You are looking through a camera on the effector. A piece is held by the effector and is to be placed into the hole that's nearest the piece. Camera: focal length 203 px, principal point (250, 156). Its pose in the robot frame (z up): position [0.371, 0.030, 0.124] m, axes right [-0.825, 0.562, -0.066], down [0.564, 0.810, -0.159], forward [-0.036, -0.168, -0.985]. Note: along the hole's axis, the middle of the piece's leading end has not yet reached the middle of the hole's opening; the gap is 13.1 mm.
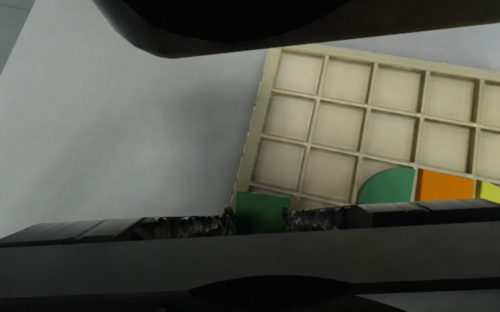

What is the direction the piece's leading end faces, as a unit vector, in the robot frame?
[0.00, -0.01, -1.00]
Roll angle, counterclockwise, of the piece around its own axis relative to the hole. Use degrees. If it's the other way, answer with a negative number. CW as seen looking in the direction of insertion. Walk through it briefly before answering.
Across its leading end, its midline runs from (234, 216) to (286, 223)
Matched to the hole, that would run from (235, 213) to (286, 226)
So it's rolled about 6° counterclockwise
=> 6
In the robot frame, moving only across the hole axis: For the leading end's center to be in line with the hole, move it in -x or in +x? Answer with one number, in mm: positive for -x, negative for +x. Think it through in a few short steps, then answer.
Move right ≈ 3.5 mm, along [-0.83, 0.56, 0.00]
Move down in the image ≈ -1.3 mm, along [0.56, 0.83, 0.00]
x: 3.5 × -0.83 + -1.3 × 0.56 = -3.6 mm
=> 3.6
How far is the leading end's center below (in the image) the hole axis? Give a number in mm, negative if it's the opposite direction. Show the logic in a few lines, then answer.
Leading end at (260, 219), hole at (267, 213)
Gap along the axis ≈ 13.1 mm
Pushed straight in, it lands at (260, 216)
Its miss has a component of 2.3 px down in the image
Scale that way ≈ 1.84 px/mm
Offset = 2.3 / 1.84 = 1.2 mm
=> 1.2
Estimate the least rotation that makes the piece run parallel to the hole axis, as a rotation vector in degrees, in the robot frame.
[1, 0, 0]
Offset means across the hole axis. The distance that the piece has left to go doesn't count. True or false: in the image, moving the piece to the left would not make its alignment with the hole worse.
False
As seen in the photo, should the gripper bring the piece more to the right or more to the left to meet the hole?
It should bring it more to the right.
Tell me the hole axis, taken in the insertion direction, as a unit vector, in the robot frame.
[0.00, 0.00, -1.00]
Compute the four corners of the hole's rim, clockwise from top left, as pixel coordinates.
(248, 184), (296, 195), (286, 245), (237, 232)
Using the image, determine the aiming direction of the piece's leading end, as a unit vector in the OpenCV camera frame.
[0.06, 0.15, 0.99]
